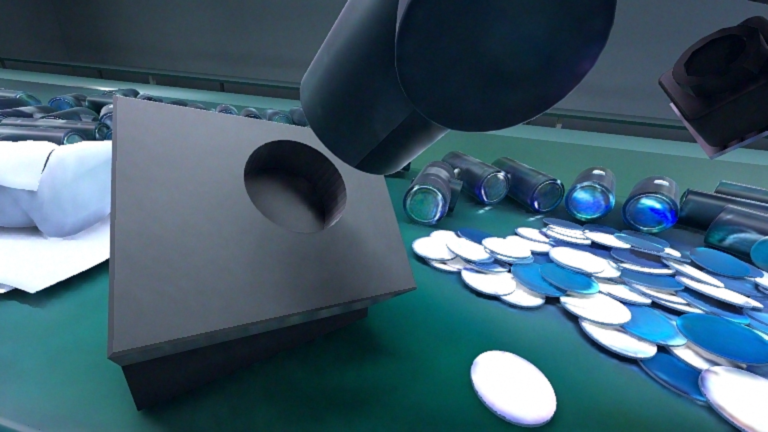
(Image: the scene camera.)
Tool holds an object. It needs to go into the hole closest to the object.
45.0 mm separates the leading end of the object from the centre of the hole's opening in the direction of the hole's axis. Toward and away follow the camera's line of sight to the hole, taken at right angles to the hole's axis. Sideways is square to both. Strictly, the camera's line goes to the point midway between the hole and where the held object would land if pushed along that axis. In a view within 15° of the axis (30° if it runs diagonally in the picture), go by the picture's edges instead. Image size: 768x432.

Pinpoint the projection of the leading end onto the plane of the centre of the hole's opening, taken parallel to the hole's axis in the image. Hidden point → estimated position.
[312, 180]
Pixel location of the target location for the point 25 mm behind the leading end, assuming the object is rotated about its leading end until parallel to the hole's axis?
[397, 71]
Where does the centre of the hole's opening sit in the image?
[300, 183]
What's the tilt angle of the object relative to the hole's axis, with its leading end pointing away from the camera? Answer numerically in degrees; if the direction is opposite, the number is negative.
-2
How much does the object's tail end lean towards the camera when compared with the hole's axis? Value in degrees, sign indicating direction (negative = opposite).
-2
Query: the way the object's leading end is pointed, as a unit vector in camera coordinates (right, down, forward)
[-0.60, 0.39, 0.70]
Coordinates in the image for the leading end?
[358, 121]
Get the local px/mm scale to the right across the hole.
2.2
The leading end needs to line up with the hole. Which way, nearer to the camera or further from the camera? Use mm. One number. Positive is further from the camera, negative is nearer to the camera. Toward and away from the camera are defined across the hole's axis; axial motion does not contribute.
-6.1
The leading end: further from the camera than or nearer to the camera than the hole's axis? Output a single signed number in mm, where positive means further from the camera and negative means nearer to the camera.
6.1
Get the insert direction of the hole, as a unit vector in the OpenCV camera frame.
[-0.55, 0.41, 0.73]
